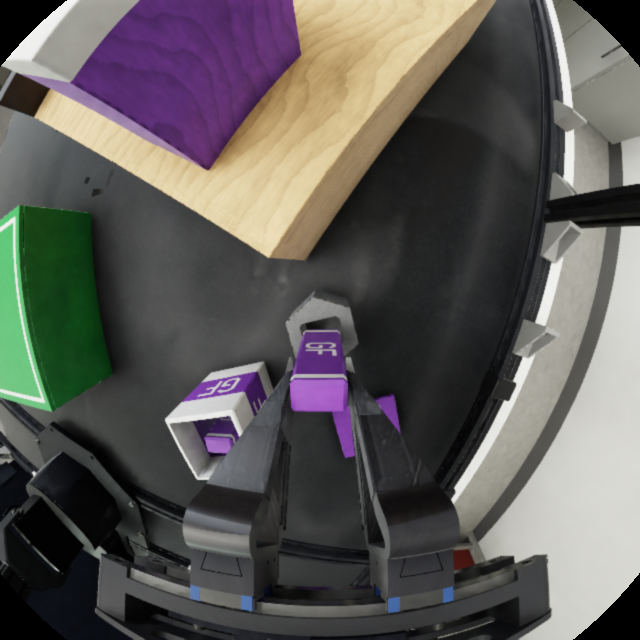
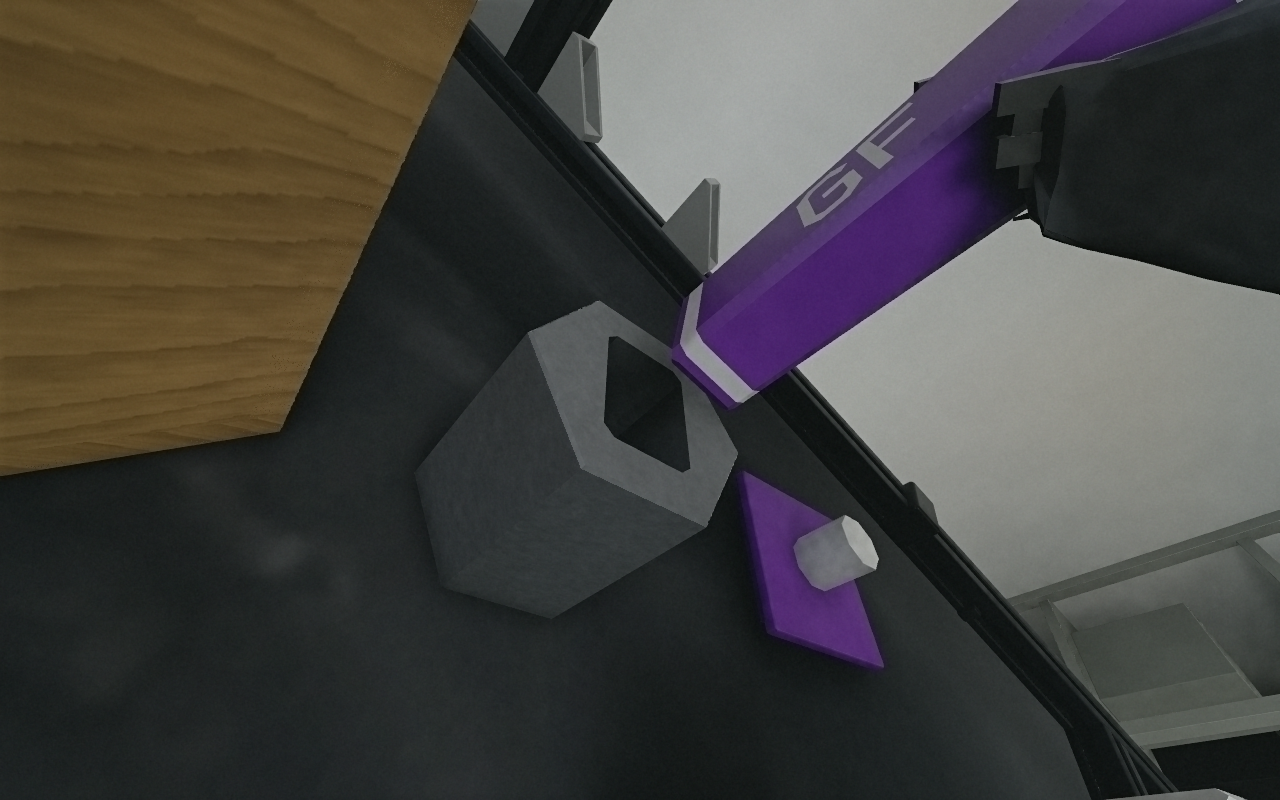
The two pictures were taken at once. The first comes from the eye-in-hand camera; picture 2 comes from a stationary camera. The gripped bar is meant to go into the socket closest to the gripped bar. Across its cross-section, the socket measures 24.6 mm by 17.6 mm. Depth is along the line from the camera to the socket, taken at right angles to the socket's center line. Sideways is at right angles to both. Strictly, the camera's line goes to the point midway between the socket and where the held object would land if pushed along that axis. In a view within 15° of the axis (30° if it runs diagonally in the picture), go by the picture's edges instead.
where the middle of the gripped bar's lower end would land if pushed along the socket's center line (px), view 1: (322, 334)
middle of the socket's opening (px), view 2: (647, 399)
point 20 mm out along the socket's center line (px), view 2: (734, 324)
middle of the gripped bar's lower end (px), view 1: (321, 339)
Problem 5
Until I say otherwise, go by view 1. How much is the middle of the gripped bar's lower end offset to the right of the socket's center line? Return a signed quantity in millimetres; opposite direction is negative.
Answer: 0.1
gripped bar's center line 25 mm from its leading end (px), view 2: (840, 244)
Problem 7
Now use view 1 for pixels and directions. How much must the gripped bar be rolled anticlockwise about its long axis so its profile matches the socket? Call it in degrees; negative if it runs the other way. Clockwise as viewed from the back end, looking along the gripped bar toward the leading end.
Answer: 13
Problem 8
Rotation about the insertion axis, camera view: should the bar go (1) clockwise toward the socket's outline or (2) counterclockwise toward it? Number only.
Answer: 2
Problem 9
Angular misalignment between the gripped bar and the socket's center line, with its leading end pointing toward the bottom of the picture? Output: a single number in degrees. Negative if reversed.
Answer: -3
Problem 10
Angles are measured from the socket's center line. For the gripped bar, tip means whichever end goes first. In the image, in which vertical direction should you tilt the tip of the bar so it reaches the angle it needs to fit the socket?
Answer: Down
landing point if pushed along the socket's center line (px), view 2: (649, 400)
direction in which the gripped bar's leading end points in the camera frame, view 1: [0.02, -0.25, 0.97]
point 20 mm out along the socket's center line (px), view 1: (321, 343)
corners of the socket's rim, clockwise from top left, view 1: (298, 324), (338, 315), (345, 342), (306, 351)
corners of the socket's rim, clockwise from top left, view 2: (609, 330), (680, 376), (691, 477), (603, 431)
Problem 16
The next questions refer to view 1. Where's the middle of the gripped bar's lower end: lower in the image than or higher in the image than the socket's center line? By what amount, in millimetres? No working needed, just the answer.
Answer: 0.3 mm lower
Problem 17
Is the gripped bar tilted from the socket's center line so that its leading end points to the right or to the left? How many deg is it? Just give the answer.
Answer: 0 deg
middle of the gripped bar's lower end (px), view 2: (700, 355)
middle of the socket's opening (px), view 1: (322, 333)
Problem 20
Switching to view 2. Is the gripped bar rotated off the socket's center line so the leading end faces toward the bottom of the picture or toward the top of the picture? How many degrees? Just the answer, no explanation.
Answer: 2 deg up
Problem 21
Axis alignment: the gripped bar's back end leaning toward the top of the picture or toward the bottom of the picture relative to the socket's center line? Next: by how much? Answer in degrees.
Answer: 2 deg down
